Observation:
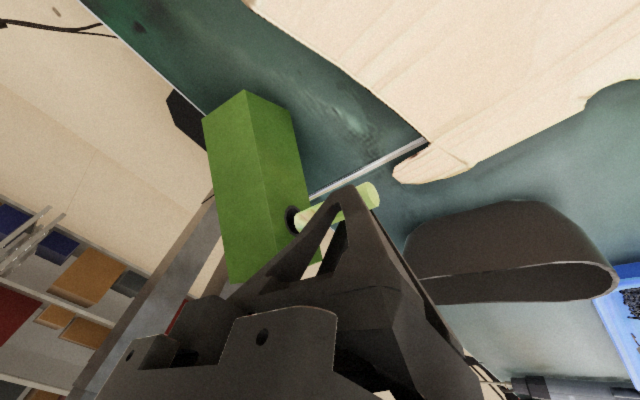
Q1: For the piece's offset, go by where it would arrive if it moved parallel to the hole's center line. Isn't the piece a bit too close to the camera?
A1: Yes
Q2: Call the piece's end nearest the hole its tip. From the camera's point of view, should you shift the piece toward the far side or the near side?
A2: The far side
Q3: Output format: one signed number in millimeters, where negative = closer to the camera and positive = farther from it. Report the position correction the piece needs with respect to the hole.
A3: 5.7
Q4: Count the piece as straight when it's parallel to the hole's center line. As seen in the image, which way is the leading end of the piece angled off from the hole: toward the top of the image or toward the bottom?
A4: bottom
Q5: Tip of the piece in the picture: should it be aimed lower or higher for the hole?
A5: higher
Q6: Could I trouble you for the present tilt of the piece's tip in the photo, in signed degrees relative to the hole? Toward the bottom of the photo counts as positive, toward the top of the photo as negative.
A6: +6°
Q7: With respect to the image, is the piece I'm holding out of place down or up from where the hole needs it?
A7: down
